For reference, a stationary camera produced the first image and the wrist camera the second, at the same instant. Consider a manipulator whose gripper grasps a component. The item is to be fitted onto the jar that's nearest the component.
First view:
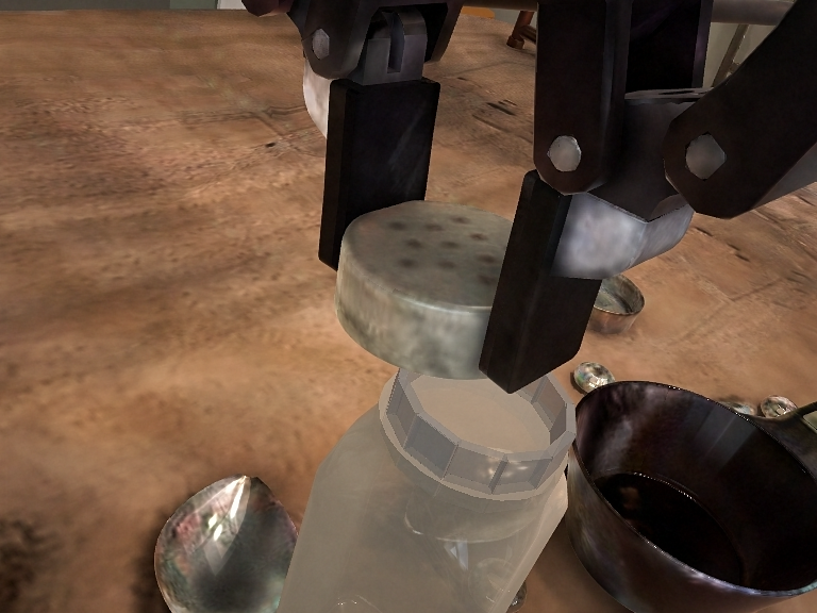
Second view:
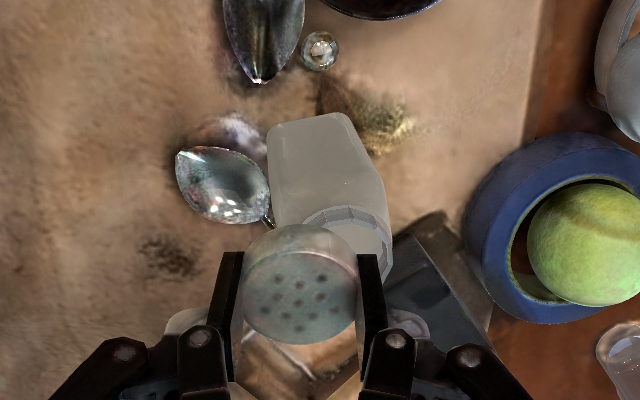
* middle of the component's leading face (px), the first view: (437, 317)
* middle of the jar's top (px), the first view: (488, 391)
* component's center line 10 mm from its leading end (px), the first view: (447, 273)
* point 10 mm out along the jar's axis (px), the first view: (506, 350)
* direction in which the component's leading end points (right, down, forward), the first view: [-0.16, 0.83, 0.54]
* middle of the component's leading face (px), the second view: (299, 271)
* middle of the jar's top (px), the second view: (345, 262)
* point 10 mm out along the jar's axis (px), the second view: (349, 278)
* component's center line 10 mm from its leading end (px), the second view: (299, 289)
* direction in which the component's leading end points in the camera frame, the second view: [-0.02, -0.50, 0.87]
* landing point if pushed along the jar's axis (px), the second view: (298, 263)
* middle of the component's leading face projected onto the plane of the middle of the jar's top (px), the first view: (430, 338)

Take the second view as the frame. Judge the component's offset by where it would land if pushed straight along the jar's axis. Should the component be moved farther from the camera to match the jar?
Yes

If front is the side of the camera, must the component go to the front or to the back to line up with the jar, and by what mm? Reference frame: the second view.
To the back, 4.1 mm.

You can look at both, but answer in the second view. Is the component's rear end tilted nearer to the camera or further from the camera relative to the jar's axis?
further

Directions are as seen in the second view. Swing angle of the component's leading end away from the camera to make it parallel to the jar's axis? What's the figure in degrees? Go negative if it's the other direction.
2

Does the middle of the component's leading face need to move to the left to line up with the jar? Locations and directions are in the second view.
no

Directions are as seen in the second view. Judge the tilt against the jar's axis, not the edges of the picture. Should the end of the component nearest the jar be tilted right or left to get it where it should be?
left
